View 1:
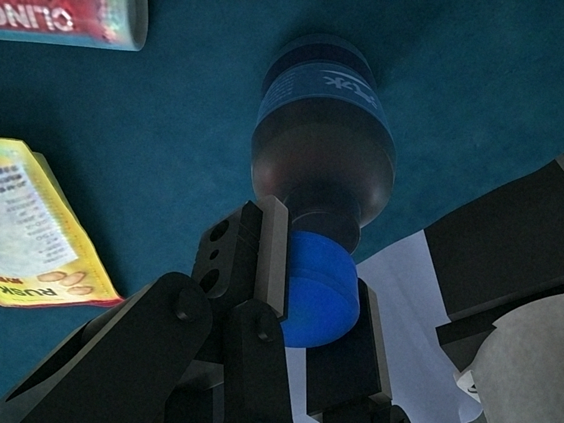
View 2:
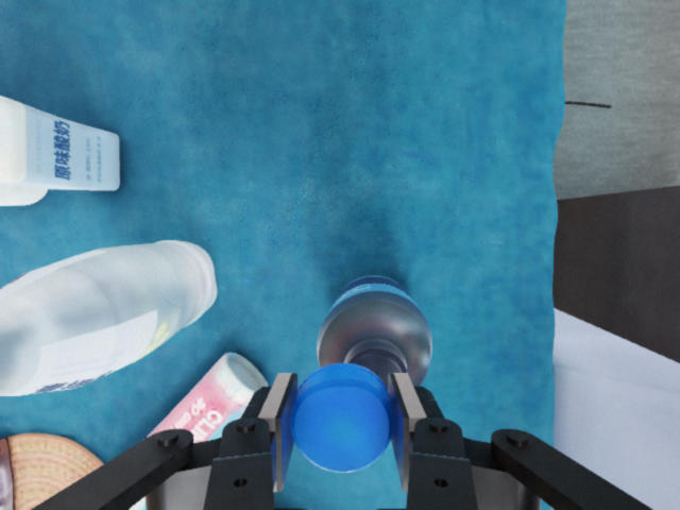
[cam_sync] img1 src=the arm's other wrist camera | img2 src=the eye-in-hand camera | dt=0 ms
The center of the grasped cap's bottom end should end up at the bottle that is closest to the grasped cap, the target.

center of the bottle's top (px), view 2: [376, 381]
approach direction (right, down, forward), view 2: [0.06, -0.08, 1.00]
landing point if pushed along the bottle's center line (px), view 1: [300, 213]
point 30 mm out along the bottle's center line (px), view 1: [320, 307]
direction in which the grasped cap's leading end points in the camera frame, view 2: [0.00, -0.09, 1.00]
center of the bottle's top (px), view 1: [320, 239]
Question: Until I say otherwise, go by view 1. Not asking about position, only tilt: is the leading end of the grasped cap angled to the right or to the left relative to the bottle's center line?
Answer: left
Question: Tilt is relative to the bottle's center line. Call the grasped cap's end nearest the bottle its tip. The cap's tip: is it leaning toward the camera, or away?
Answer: toward
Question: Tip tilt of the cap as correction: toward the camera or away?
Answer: As correction, the tip should be tilted 3° away from the camera.
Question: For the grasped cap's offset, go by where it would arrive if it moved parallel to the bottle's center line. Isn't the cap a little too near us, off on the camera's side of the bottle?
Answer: Yes
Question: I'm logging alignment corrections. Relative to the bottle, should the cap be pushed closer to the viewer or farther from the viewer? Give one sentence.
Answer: It should be pushed farther from the viewer.
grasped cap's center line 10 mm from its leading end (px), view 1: [297, 301]
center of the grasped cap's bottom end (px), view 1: [297, 273]
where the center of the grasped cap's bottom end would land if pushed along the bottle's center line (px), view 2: [345, 377]
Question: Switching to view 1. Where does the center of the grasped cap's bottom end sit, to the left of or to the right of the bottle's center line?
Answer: left
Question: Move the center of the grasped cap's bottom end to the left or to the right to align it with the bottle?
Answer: right
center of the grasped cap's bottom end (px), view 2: [342, 406]
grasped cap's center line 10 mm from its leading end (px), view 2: [342, 419]
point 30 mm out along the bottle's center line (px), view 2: [379, 415]
